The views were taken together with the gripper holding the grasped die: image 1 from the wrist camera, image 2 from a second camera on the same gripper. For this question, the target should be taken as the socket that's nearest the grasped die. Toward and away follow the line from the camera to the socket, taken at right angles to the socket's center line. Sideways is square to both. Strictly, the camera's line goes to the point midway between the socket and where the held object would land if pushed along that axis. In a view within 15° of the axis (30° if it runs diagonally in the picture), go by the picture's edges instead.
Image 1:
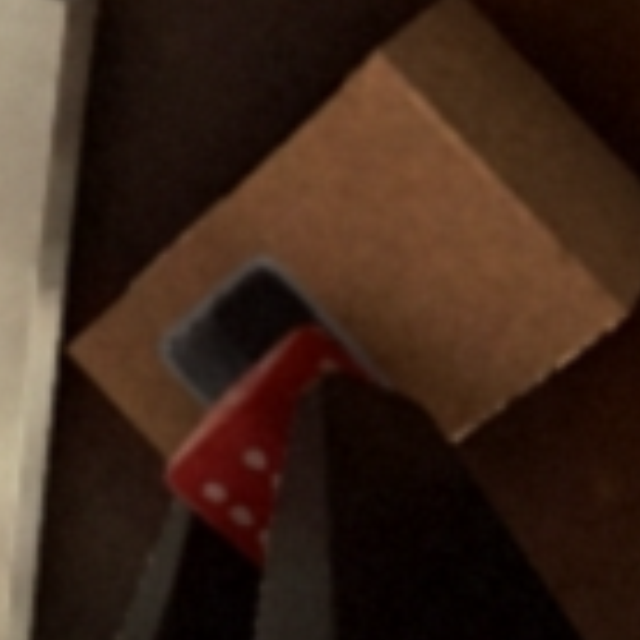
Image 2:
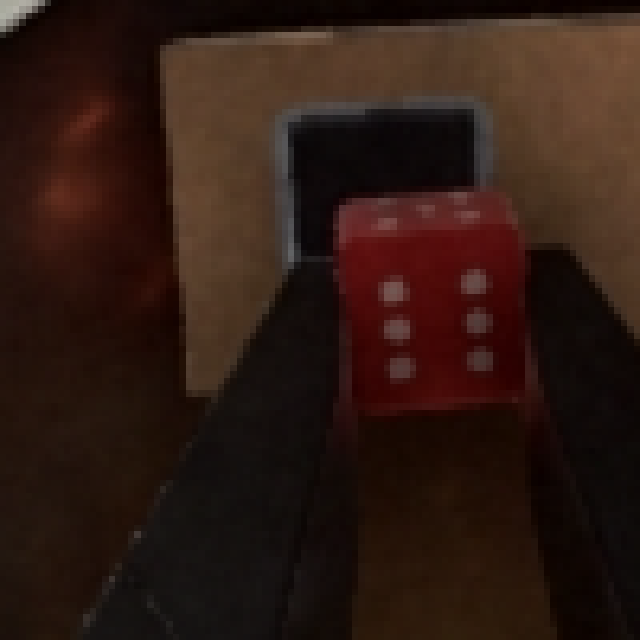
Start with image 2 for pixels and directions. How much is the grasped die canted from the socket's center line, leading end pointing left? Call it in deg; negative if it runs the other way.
0
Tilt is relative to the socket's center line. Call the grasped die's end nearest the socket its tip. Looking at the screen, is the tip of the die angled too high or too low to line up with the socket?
Too high
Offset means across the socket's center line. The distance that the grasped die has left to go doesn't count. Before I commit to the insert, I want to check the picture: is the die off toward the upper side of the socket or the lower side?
It's off toward the lower side in the picture.
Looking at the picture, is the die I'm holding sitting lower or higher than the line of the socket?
lower
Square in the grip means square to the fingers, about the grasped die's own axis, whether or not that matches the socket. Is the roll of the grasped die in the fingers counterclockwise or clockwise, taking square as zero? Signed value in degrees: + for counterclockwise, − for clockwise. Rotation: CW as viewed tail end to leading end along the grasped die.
2
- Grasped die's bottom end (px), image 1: x=324, y=407
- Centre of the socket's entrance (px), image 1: x=273, y=372
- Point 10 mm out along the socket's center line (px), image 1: x=220, y=427
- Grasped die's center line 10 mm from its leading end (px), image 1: x=281, y=472
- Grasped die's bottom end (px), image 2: x=427, y=272
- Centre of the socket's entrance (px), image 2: x=386, y=210
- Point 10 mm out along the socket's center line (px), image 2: x=389, y=231
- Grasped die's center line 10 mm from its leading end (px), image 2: x=434, y=309
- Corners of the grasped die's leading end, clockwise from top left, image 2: x=334, y=198, x=505, y=182, x=516, y=343, x=352, y=360
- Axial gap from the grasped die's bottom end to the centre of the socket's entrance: 1.7 mm
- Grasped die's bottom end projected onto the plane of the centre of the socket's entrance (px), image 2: x=426, y=268
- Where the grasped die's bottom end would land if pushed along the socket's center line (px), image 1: x=332, y=398
